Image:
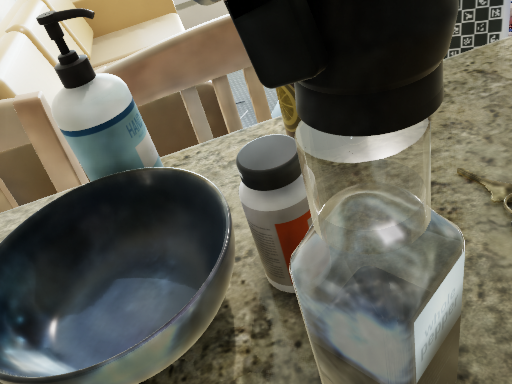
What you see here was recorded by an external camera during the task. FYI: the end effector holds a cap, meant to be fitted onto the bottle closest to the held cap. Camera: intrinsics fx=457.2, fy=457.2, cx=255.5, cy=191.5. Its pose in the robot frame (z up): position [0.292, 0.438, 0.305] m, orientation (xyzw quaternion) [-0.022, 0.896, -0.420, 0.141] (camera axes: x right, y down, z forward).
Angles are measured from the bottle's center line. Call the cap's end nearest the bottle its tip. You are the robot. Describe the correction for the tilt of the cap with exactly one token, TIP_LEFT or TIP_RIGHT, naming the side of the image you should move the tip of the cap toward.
TIP_RIGHT

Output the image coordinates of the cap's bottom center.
(367, 97)

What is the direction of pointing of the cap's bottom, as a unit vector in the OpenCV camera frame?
[0.20, 0.77, 0.61]

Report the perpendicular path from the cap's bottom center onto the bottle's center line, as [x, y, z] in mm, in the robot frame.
[3.0, 7.6, 0.0]

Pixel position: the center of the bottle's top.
(359, 123)

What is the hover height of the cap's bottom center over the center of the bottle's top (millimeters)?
4.9 mm

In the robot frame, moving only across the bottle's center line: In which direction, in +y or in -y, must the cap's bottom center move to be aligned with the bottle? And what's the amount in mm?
+y, 7.6 mm

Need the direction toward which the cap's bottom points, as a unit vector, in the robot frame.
[0.03, 0.01, -1.00]

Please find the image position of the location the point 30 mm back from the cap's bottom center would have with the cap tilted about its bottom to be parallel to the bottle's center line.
(358, 7)

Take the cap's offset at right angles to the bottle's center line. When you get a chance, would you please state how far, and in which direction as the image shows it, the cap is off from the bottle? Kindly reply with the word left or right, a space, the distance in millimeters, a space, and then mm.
right 3.3 mm

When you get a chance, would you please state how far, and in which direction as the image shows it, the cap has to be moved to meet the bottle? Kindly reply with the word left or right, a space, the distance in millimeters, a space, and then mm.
left 3.3 mm

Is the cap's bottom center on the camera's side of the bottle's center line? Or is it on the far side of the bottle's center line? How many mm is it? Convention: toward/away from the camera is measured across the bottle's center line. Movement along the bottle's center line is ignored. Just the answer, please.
Far side, 7.5 mm

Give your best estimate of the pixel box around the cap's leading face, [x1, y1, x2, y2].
[296, 66, 443, 137]

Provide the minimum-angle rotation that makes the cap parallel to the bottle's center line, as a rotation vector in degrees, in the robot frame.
[-1, 2, 0]

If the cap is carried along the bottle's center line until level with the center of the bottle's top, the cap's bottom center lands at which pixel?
(368, 110)

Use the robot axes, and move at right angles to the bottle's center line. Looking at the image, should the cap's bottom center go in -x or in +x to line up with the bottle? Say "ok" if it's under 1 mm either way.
+x
